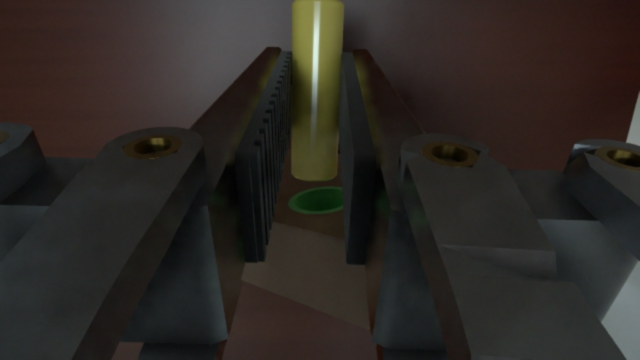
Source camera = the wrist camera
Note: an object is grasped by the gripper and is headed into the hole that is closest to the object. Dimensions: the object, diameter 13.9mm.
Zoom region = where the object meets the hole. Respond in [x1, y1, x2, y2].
[220, 0, 490, 270]
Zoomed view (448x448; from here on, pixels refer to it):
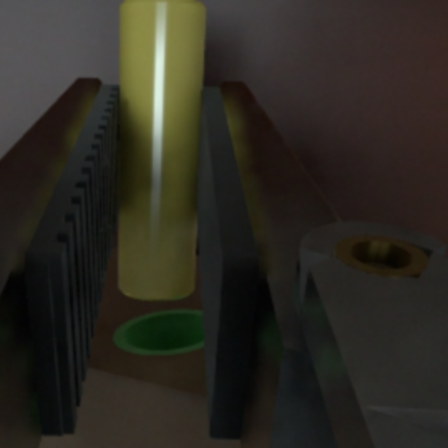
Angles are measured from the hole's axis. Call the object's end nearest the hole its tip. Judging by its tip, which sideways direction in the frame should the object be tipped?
Right
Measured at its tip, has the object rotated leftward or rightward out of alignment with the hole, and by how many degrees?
Leftward, 8°
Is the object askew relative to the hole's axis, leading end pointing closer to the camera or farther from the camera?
Closer
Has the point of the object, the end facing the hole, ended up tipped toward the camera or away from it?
Toward the camera
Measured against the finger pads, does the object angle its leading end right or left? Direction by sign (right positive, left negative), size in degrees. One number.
0
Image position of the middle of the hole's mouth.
(169, 330)
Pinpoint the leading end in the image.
(156, 297)
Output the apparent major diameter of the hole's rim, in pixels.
92
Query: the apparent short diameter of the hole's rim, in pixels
36
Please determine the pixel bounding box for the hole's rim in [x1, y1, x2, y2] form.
[123, 313, 215, 350]
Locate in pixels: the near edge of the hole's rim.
(172, 349)
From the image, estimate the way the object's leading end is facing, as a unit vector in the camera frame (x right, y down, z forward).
[-0.03, 0.95, 0.31]
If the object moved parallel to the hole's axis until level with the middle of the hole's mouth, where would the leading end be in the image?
(160, 330)
